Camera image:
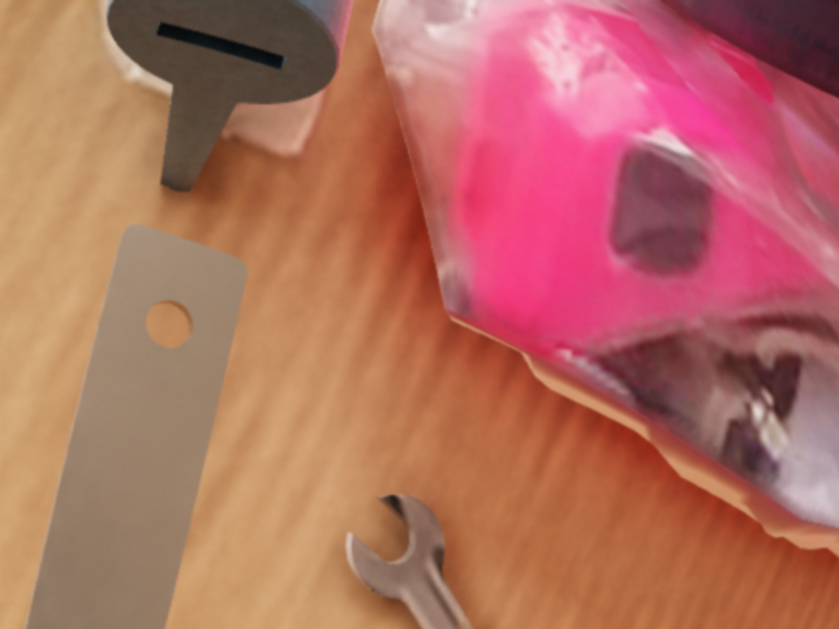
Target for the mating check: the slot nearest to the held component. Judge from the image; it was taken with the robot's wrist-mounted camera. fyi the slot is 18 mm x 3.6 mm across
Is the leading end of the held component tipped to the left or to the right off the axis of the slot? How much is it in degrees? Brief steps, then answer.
Leading end at [187, 242]
30 mm back along its center line: [130, 481]
If it were straight, that would be at [125, 480]
The difference has a component of 5.0 px to the right
At about 8.64 px/mm, that's 5.0 / 8.64 = 0.6 mm
Its tail end leans asin(0.6 / 30) = 1° that way, so its leading end points to the left
Answer: 1° left
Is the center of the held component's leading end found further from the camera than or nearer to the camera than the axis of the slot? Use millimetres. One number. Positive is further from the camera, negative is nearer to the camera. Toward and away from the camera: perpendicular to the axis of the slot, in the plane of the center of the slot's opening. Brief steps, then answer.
Leading end at [187, 242], slot at [220, 44]
Gap along the axis ≈ 32.9 mm
Pushed straight in, it lands at [245, 30]
Its miss has a component of 20.1 px nearer to the camera
Scale that way ≈ 3.86 px/mm
Offset = 20.1 / 3.86 = 5.2 mm
Answer: -5.2
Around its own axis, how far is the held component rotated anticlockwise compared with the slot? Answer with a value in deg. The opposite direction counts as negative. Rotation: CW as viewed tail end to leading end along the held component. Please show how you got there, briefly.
Across its leading end, its midline runs from [125, 222] to [247, 263]
Matched to the slot, that would run from [123, 226] to [251, 260]
So it's rolled about 11° clockwise
Answer: -11
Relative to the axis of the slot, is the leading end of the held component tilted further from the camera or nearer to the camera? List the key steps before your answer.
If it were straight, the held component would be seen about 71° from end-on
It's seen about 67° from end-on
Its tail end leans 71 - 67 = 4° nearer to the camera, so its leading end points further from the camera
Answer: Further
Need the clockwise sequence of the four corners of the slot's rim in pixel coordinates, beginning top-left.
[158, 21], [286, 57], [280, 69], [156, 34]
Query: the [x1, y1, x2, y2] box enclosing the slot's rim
[156, 21, 286, 69]
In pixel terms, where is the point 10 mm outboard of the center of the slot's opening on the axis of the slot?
[204, 101]
